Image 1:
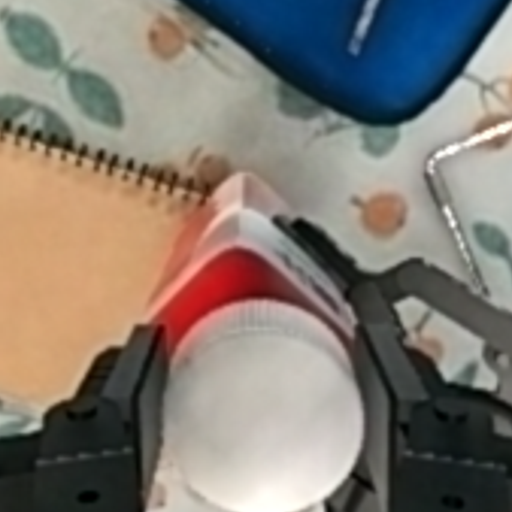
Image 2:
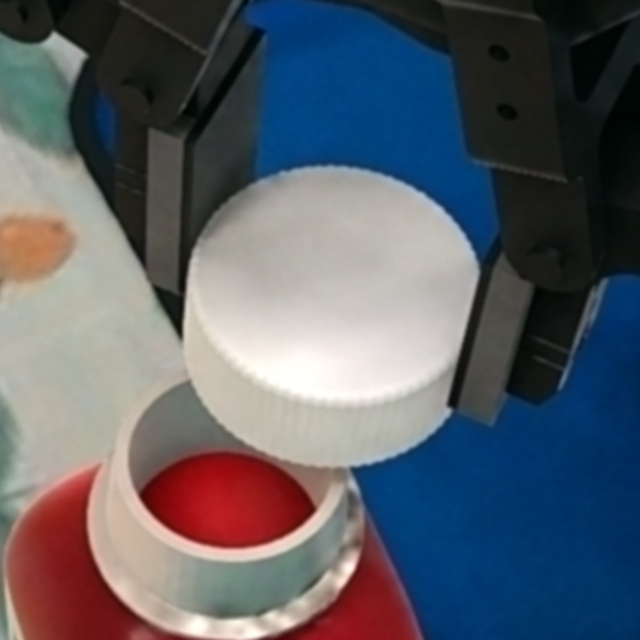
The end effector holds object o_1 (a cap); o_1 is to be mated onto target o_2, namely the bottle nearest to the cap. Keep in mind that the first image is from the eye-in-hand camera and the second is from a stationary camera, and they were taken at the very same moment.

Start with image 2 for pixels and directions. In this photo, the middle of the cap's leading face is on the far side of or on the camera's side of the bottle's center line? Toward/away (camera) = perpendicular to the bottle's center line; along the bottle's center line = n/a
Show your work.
Image 2: leading end at (326, 346), bottle at (231, 458)
Image 1: leading end at (260, 388), bottle at (238, 453)
Let g be the gap along the axis, d the offset away from image 2's camera, and s the offset to the right in image 2
s ≈ 11.5 mm
In image 2 it looks 17.0 mm out along the axis: 0.51 g + 0.86 d - 0.03 s = 17.0
In image 1 it looks -13.5 mm out along the axis: 0.52 g - 0.8 d - 0.32 s = -13.5
Solving: g = 6.4 mm, d = 16.4 mm
Answer: Far side
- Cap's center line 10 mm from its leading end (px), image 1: (261, 410)
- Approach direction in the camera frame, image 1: [0.05, -0.17, 0.98]
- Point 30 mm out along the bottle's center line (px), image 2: (241, 341)
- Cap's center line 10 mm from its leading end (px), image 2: (332, 305)
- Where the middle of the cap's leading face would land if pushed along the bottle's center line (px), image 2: (323, 370)
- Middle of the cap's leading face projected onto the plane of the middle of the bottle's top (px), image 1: (260, 376)

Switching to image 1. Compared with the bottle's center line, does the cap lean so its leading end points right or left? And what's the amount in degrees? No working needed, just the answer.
0 degrees
